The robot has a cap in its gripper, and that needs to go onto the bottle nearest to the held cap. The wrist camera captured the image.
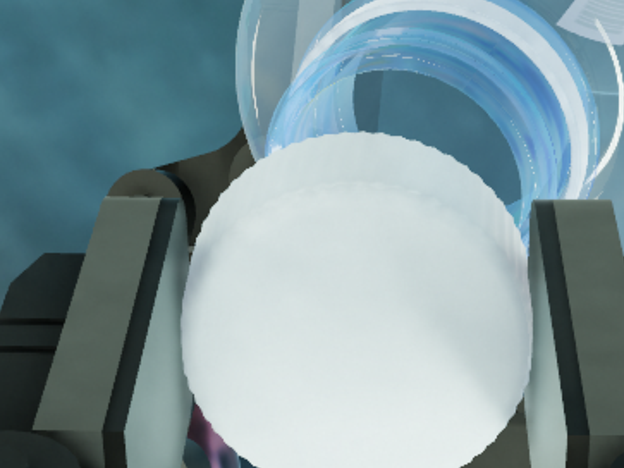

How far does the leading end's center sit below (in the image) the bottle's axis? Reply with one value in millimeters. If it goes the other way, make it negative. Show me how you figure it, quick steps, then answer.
Leading end at (359, 289), bottle at (398, 189)
Gap along the axis ≈ 11.5 mm
Pushed straight on, it lands at (393, 241)
Its miss has a component of 52.7 px down in the image
Scale that way ≈ 9.48 px/mm
Offset = 52.7 / 9.48 = 5.6 mm
=> 5.6
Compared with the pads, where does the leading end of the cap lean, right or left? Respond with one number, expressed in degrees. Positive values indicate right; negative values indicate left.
0
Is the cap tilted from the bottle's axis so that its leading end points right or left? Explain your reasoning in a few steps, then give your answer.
Leading end at (359, 289)
10 mm back along its center line: (356, 340)
If it were straight, that would be at (326, 335)
The difference has a component of 28.6 px right
At about 10.97 px/mm, that's 28.6 / 10.97 = 2.6 mm
Its tail end leans asin(2.6 / 10) = 15° that way, so its leading end points left
=> Left
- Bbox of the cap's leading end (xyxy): [189, 130, 531, 437]
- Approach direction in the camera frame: [0.30, -0.37, 0.88]
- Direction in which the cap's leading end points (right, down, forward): [0.04, -0.41, 0.91]
